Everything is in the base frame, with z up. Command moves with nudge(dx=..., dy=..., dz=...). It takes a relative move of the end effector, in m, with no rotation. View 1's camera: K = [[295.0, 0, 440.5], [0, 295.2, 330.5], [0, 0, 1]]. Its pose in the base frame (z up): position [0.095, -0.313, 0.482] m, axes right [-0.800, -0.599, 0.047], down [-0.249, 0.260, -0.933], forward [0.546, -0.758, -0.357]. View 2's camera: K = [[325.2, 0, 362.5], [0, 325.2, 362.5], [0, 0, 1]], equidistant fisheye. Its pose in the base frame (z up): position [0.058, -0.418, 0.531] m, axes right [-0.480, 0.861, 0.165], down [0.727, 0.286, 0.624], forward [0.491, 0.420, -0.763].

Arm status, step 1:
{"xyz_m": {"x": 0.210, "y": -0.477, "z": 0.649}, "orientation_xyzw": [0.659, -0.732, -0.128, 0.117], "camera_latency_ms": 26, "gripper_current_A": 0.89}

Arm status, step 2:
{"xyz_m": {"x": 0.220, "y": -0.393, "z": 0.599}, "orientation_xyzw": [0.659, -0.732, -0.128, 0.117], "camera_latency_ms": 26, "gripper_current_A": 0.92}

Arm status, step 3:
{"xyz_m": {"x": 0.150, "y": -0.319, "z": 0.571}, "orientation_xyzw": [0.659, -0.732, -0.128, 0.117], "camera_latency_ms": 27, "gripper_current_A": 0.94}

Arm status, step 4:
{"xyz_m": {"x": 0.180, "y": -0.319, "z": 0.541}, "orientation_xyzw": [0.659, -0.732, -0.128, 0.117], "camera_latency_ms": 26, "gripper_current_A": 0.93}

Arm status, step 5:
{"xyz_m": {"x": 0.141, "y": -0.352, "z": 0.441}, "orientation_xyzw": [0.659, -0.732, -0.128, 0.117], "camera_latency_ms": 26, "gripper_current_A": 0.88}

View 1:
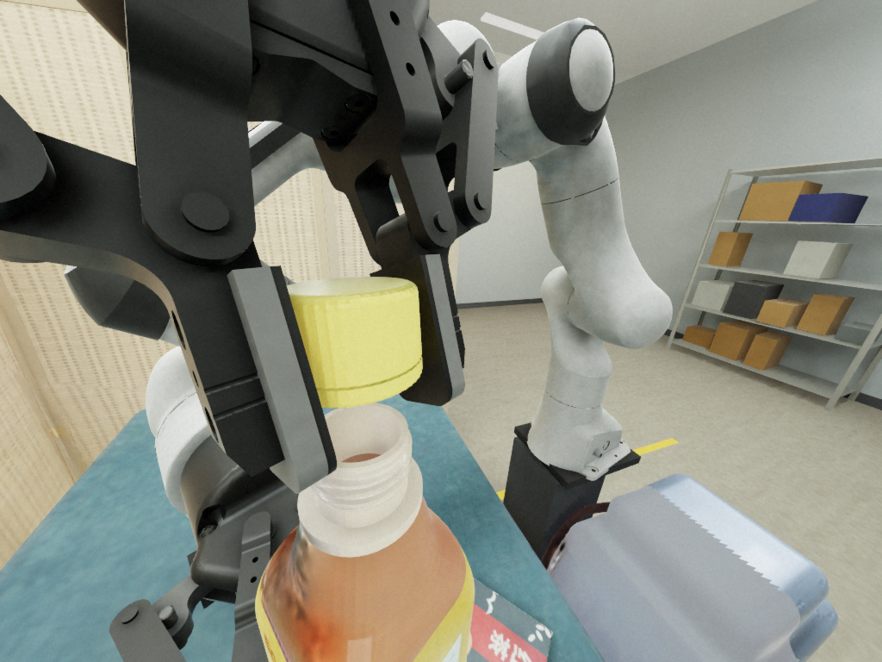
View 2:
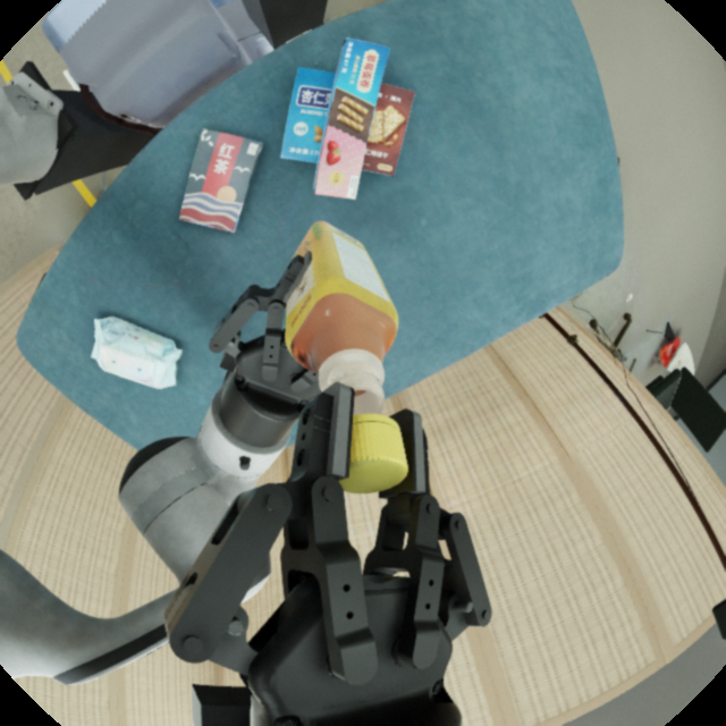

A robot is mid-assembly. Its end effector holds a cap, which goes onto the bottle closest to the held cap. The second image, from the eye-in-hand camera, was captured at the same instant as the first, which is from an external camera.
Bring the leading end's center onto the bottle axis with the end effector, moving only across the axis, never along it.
nudge(dx=0.000, dy=0.000, dz=0.000)
